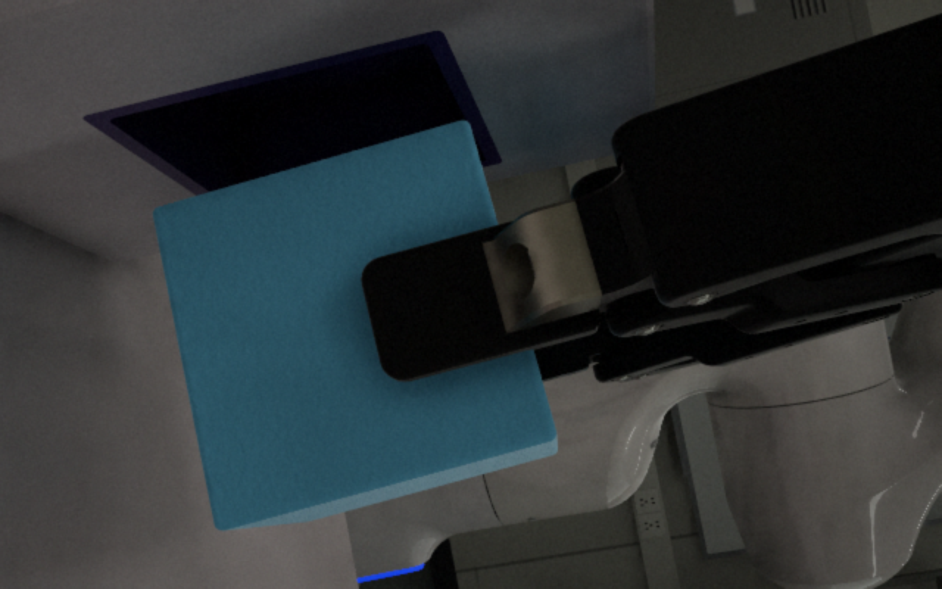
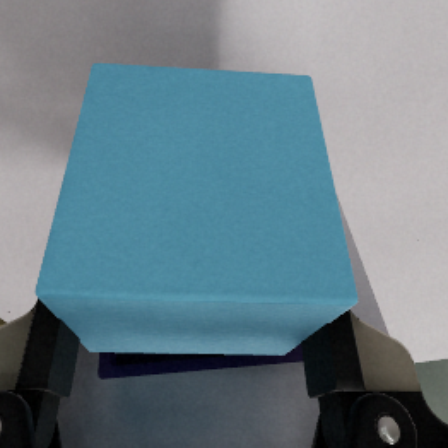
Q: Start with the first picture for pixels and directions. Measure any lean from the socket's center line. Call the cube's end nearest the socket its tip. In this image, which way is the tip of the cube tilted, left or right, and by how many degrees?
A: Left, 6 degrees
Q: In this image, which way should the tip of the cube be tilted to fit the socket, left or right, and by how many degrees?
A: Right, 6 degrees
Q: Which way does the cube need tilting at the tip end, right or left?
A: Right
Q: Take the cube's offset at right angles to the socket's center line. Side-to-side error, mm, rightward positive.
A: 3.1 mm
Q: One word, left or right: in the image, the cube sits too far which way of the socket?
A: right
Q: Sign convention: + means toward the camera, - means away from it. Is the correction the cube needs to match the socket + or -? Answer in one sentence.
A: The correction is +.
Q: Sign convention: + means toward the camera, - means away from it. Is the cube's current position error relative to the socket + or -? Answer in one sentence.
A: The error is -.
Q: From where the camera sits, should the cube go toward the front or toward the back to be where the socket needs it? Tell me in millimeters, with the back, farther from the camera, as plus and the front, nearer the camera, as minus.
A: -3.1 mm
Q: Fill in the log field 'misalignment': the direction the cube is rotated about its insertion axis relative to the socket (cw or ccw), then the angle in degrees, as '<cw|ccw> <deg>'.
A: cw 5
